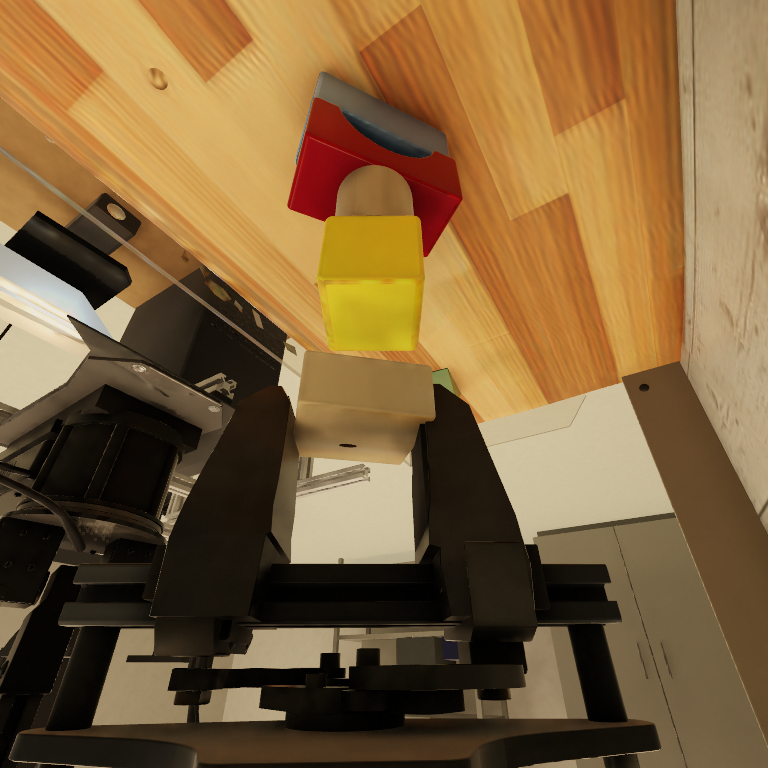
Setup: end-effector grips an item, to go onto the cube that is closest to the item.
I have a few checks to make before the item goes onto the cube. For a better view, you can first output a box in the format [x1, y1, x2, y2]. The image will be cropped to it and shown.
[270, 250, 510, 490]
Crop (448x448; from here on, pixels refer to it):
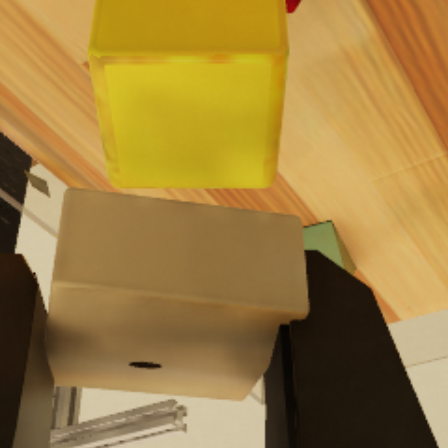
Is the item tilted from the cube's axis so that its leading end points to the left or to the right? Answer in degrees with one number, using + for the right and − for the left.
-1
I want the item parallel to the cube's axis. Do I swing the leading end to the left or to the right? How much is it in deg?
1° right
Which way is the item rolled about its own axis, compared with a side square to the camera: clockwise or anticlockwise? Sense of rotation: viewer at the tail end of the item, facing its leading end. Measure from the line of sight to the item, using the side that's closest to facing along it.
clockwise
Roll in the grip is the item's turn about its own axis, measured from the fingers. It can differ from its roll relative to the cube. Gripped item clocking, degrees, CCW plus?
-11°
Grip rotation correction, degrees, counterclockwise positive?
+11°
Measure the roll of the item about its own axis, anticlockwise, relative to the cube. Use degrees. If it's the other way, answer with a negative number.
-13
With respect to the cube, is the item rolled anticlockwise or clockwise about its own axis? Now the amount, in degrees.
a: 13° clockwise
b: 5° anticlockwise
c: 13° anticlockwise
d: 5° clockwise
a
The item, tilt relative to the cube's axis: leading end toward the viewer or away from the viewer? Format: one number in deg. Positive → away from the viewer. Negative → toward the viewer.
-4
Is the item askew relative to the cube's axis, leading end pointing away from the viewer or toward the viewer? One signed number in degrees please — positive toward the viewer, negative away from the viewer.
+4
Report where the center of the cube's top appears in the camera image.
(190, 132)
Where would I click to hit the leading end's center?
(166, 258)
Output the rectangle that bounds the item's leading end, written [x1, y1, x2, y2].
[51, 183, 303, 315]
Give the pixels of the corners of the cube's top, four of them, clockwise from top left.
(88, 58), (288, 60), (272, 193), (109, 192)
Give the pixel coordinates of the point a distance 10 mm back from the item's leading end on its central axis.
(164, 324)
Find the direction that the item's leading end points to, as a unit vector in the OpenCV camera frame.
[-0.01, -0.86, 0.52]
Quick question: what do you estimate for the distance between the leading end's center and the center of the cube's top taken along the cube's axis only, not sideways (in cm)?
2.4
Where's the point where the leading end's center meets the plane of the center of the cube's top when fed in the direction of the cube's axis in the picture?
(172, 131)
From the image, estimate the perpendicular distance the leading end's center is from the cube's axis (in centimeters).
0.3
